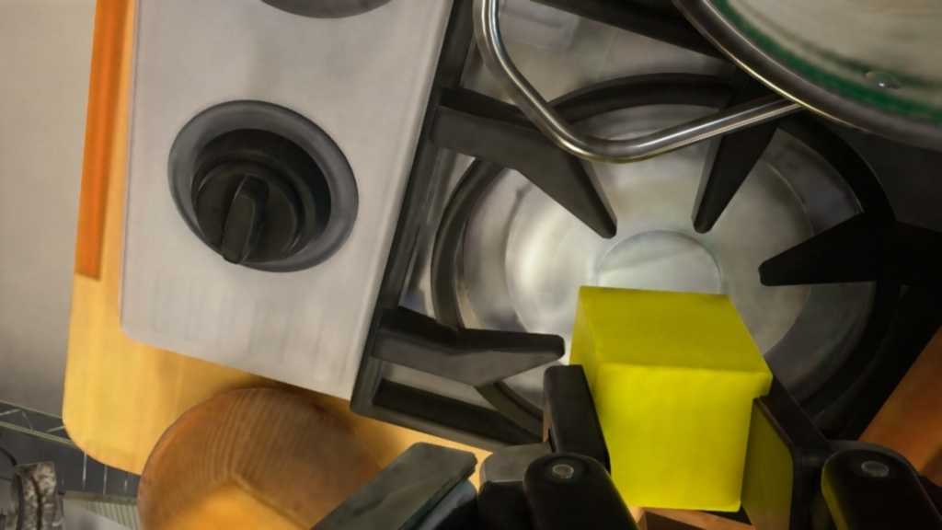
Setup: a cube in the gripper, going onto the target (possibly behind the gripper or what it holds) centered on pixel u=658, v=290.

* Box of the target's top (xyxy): [600, 240, 718, 337]

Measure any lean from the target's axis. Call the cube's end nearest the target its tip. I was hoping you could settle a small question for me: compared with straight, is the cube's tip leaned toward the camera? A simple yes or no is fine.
No
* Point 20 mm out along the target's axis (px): (664, 338)
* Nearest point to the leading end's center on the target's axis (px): (674, 418)
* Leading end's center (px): (642, 353)

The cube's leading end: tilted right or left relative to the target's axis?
Left

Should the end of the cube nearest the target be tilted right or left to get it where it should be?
right
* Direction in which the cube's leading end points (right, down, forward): [0.00, -0.43, 0.90]
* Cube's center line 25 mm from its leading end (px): (667, 427)

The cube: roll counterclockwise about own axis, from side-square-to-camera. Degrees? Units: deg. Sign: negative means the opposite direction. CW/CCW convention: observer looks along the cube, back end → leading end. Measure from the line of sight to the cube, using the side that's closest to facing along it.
-24
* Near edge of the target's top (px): (654, 240)

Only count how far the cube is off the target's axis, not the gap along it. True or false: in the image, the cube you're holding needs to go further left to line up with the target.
False

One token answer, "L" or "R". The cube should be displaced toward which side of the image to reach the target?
R

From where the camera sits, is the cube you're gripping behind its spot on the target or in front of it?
In front

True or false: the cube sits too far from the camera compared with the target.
False
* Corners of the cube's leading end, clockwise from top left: (579, 283), (728, 293), (701, 418), (561, 410)
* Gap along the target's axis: 47 mm
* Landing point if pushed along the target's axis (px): (632, 232)

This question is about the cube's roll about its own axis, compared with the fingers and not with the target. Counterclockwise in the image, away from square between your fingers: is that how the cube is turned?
No
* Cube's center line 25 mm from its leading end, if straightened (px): (649, 441)
